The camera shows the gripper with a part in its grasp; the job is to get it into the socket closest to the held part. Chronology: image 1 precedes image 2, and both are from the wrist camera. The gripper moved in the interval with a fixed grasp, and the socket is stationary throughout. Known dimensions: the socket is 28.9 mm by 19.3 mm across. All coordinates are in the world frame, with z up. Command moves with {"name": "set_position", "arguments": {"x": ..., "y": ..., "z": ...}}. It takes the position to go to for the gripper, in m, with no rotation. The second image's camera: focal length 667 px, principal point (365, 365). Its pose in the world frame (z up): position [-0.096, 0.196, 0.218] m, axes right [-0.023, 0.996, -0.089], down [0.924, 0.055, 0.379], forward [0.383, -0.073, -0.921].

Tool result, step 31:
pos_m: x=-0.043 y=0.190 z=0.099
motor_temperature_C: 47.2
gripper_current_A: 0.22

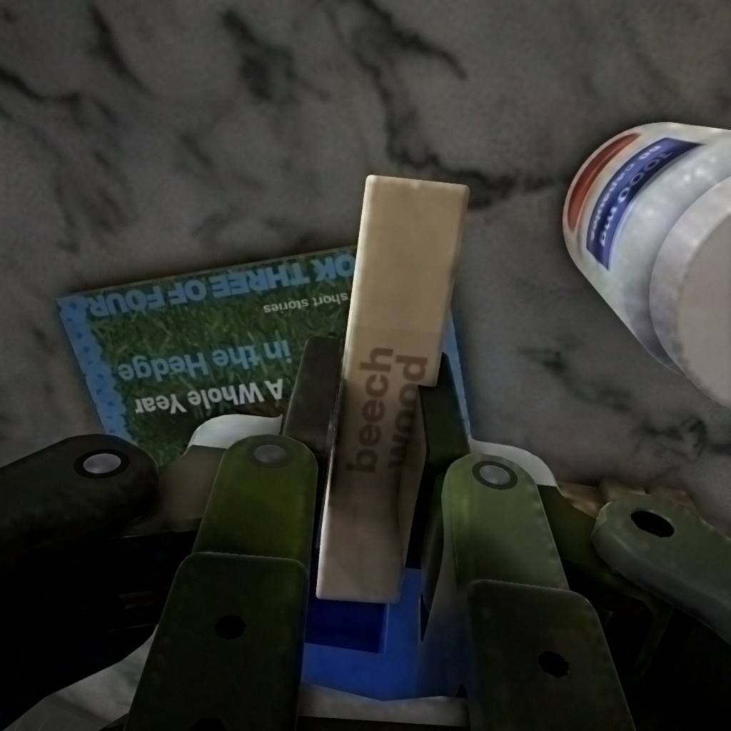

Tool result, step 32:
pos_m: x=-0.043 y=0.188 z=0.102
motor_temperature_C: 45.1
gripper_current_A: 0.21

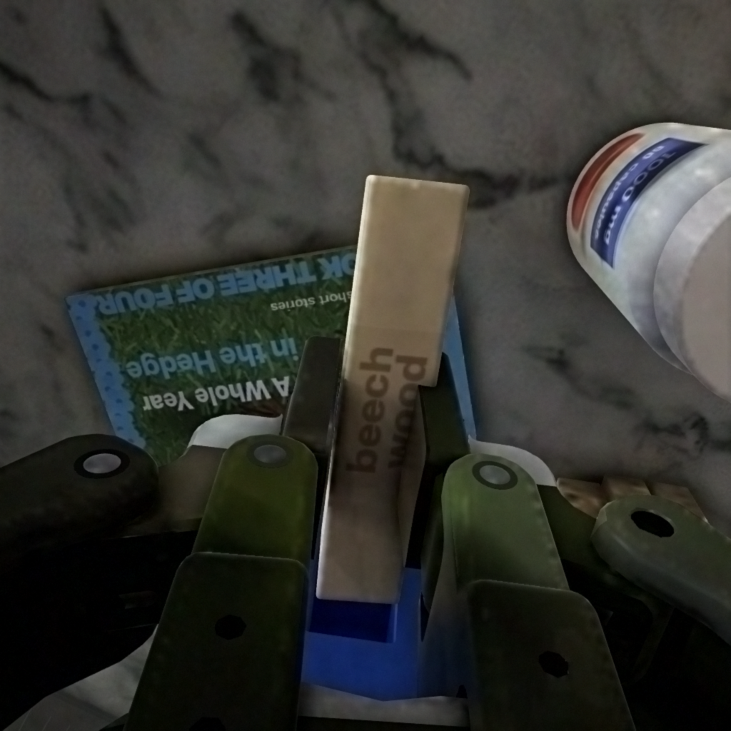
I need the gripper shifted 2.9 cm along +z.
{"name": "set_position", "arguments": {"x": -0.043, "y": 0.188, "z": 0.131}}
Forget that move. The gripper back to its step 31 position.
{"name": "set_position", "arguments": {"x": -0.043, "y": 0.190, "z": 0.099}}
